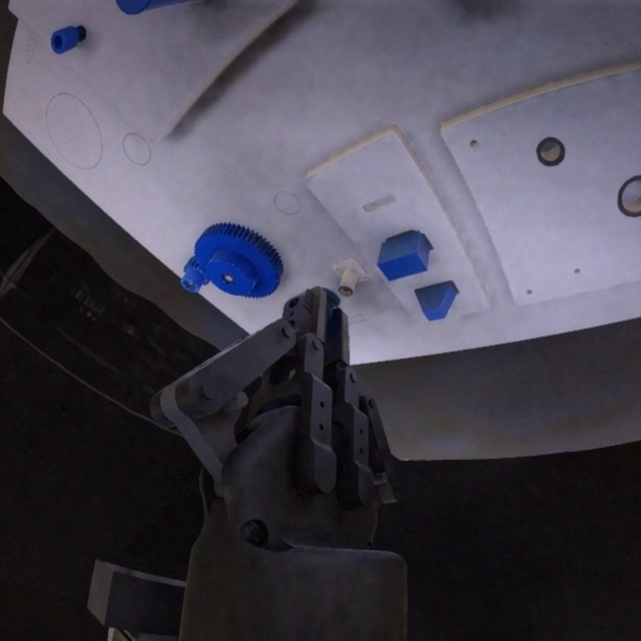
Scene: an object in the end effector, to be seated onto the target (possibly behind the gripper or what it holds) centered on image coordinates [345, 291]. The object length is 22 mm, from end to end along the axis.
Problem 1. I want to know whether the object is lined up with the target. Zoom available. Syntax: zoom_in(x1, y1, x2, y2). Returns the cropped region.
zoom_in(270, 240, 380, 350)
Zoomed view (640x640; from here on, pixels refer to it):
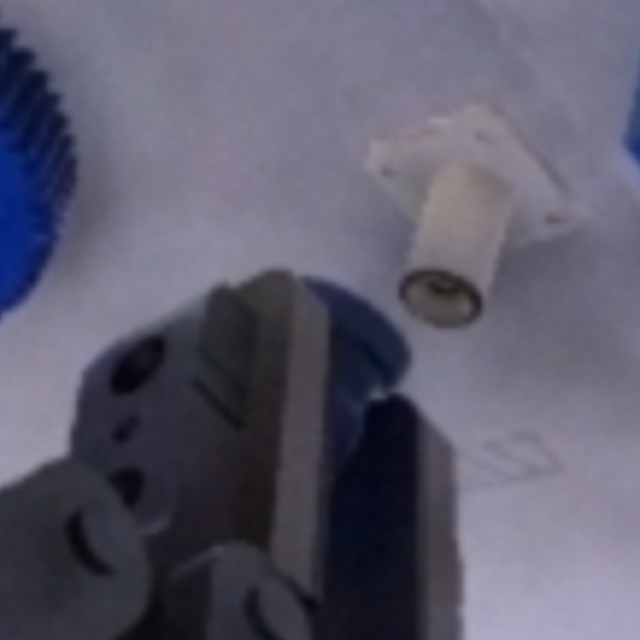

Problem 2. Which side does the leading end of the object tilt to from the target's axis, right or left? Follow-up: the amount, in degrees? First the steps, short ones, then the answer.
Leading end at [351, 320]
10 mm back along its center line: [297, 403]
If it were straight, that would be at [323, 400]
The difference has a component of 25.2 px left
At about 10.6 px/mm, that's 25.2 / 10.6 = 2.4 mm
Its tail end leans asin(2.4 / 10) = 14° that way, so its leading end points right
So: Right, 14 degrees

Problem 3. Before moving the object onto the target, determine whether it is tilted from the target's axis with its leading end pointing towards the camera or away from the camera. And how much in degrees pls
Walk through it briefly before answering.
If it were straight, the object would be seen about 53° from end-on
It's seen about 70° from end-on
Its tail end leans 70 - 53 = 17° away from the camera, so its leading end points towards the camera
So: Towards, 17 degrees

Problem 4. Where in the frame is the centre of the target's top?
[439, 301]

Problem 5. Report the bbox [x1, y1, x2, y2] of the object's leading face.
[286, 272, 416, 366]

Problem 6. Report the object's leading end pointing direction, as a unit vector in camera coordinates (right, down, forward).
[0.52, -0.81, 0.27]

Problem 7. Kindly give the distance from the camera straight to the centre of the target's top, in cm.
18.6 cm

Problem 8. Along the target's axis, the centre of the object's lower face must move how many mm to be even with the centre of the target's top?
5.2 mm

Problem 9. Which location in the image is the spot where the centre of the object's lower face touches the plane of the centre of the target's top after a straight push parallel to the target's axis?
[364, 280]
